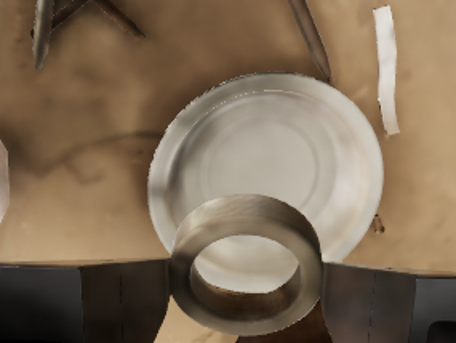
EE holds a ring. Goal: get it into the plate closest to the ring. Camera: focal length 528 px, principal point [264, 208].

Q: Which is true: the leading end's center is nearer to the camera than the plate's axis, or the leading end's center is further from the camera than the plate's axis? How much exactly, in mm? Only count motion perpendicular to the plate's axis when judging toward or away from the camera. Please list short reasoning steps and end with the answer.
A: Leading end at [246, 254], plate at [270, 194]
Gap along the axis ≈ 55.9 mm
Pushed straight in, it lands at [226, 187]
Its miss has a component of 21.8 px nearer to the camera
Scale that way ≈ 2.09 px/mm
Offset = 21.8 / 2.09 = 10.4 mm
So: 10.4 mm nearer
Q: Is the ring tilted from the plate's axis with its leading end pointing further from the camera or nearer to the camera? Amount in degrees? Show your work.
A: Leading end at [246, 254]
10 mm back along its center line: [246, 274]
If it were straight, that would be at [251, 271]
The difference has a component of 1.8 px further from the camera
At about 2.62 px/mm, that's 1.8 / 2.62 = 0.7 mm
Its rear end leans asin(0.7 / 10) = 4° that way, so its leading end points nearer to the camera
So: 4° nearer
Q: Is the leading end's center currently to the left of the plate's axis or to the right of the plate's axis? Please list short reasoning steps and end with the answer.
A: Leading end at [246, 254], plate at [270, 194]
Gap along the axis ≈ 55.9 mm
Pushed straight in, it lands at [226, 187]
Its miss has a component of 38.5 px to the left
Scale that way ≈ 2.31 px/mm
Offset = 38.5 / 2.31 = 16.7 mm
So: left
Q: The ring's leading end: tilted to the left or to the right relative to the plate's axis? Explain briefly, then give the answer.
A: Leading end at [246, 254]
10 mm back along its center line: [246, 274]
If it were straight, that would be at [251, 271]
The difference has a component of 6.2 px to the left
At about 3.15 px/mm, that's 6.2 / 3.15 = 2.0 mm
Its rear end leans asin(2.0 / 10) = 12° that way, so its leading end points to the right
So: right
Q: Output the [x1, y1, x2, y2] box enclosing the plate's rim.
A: [156, 82, 376, 286]
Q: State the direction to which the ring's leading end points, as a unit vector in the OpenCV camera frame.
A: [-0.02, -0.55, 0.83]
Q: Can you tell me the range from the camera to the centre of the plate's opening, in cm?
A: 23.1 cm
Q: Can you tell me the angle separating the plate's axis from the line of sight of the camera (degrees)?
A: 27
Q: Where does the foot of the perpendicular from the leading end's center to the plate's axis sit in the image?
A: [301, 261]
